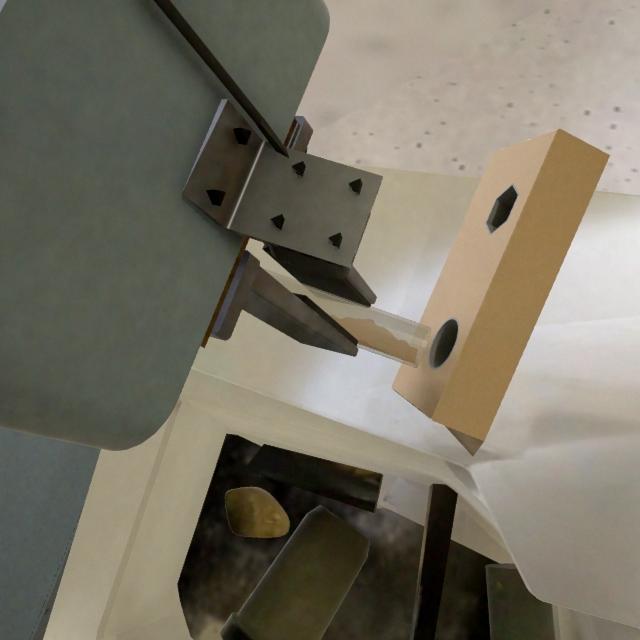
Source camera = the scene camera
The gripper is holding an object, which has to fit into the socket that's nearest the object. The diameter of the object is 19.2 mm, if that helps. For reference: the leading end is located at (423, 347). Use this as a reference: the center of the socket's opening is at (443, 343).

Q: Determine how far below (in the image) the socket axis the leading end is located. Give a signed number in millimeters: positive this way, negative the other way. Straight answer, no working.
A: 5.1

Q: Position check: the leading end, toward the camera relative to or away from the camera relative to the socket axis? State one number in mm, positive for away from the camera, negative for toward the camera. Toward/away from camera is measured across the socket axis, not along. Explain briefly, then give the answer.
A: Leading end at (423, 347), socket at (443, 343)
Gap along the axis ≈ 3.7 mm
Pushed straight in, it lands at (430, 350)
Its miss has a component of 8.5 px away from the camera
Scale that way ≈ 0.9 px/mm
Offset = 8.5 / 0.9 = 9.4 mm
Answer: 9.4

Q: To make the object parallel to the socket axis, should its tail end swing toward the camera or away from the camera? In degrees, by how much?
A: Toward, 14°

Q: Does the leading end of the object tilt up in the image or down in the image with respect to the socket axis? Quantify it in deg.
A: Up, 4°

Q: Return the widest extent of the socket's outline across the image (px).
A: 52 px

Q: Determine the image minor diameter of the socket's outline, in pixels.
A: 21 px

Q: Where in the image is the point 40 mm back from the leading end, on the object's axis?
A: (338, 317)

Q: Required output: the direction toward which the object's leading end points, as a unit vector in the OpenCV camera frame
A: [0.94, 0.33, -0.05]

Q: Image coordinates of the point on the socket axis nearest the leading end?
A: (435, 340)

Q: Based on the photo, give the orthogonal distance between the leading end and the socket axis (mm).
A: 10.8 mm
